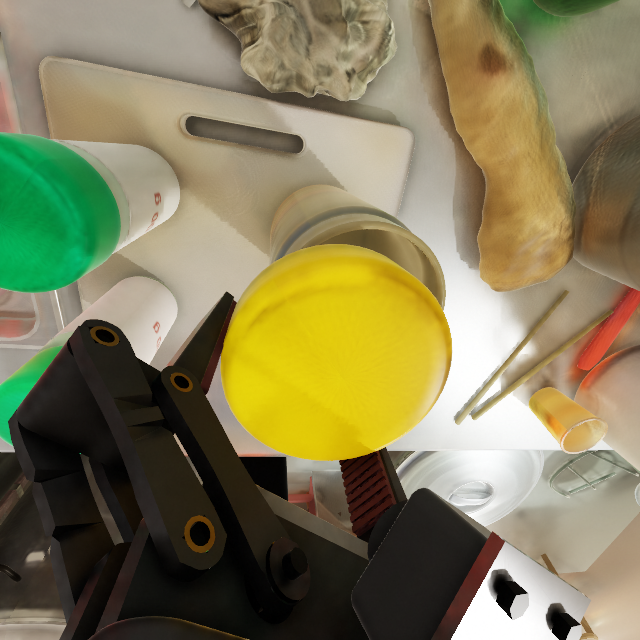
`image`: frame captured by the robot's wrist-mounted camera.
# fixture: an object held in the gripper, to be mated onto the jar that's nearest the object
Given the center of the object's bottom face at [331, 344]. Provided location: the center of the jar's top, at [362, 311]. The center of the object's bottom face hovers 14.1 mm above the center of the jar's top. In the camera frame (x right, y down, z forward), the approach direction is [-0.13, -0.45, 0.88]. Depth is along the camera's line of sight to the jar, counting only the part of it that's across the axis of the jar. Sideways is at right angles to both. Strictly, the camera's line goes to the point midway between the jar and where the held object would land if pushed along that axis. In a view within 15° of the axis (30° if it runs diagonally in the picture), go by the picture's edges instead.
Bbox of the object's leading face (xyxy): [229, 243, 426, 422]
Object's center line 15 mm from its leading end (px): [336, 360]
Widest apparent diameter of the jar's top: 177 px
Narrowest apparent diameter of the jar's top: 153 px
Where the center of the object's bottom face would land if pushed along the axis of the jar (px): [326, 329]
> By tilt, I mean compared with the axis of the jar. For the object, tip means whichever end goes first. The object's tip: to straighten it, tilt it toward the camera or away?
Toward, by 3°.
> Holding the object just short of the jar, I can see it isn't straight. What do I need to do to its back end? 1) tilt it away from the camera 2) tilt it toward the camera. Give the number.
1
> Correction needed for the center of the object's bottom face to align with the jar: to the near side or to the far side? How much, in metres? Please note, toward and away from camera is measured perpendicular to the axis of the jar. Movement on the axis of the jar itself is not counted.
Near side, 0.0014 m
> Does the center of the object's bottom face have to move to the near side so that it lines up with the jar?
Yes
